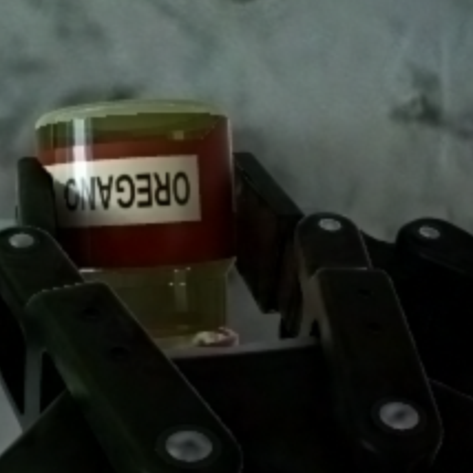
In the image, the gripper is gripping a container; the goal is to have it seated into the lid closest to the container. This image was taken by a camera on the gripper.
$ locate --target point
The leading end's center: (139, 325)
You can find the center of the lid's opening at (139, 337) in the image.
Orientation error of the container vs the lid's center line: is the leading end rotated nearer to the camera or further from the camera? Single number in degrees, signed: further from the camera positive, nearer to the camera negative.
2
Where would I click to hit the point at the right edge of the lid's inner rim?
(230, 332)
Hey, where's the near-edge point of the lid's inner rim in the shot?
(140, 352)
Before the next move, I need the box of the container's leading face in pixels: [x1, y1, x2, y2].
[51, 312, 228, 340]
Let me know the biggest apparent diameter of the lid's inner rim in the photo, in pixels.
182 px
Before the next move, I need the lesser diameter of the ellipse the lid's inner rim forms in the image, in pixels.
26 px
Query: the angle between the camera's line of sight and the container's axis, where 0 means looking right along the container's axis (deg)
81°
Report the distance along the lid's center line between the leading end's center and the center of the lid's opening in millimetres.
2.5 mm
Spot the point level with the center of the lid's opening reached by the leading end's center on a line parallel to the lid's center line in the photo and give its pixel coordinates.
(140, 335)
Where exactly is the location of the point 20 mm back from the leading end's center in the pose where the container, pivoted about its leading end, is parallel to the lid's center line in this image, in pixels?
(137, 237)
